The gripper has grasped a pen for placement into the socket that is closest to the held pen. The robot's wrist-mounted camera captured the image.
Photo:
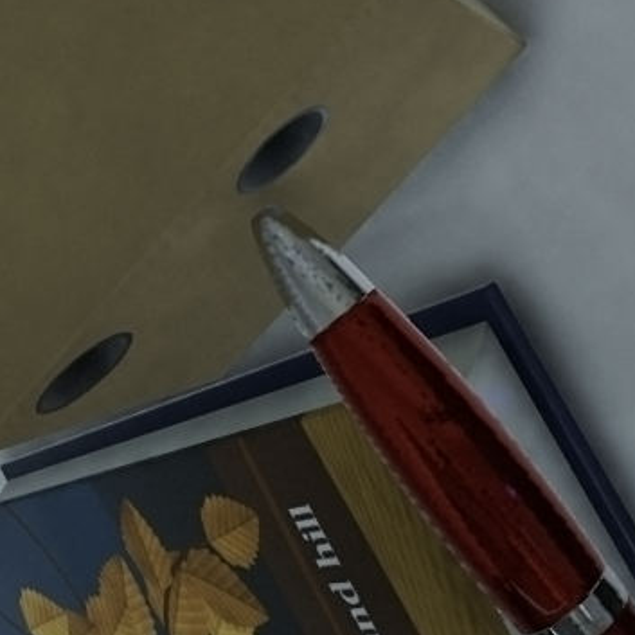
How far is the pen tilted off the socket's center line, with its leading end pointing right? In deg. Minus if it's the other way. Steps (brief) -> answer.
Leading end at (261, 212)
50 mm back along its center line: (544, 572)
If it were straight, that would be at (579, 558)
The difference has a component of 38.5 px left
At about 9.58 px/mm, that's 38.5 / 9.58 = 4.0 mm
Its back end leans asin(4.0 / 50) = 5° that way, so its leading end points right
Final answer: 5

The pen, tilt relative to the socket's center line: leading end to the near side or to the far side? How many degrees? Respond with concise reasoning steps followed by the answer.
If it were straight, the pen would be seen about 73° from end-on
It's seen about 83° from end-on
Its back end leans 83 - 73 = 10° to the far side, so its leading end points to the near side
Final answer: Near side, 10°
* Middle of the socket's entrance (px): (283, 150)
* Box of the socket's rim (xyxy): [243, 111, 323, 188]
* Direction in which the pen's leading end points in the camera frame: [-0.62, -0.76, 0.19]
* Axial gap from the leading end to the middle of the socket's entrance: 3.7 mm
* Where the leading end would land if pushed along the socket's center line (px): (241, 190)
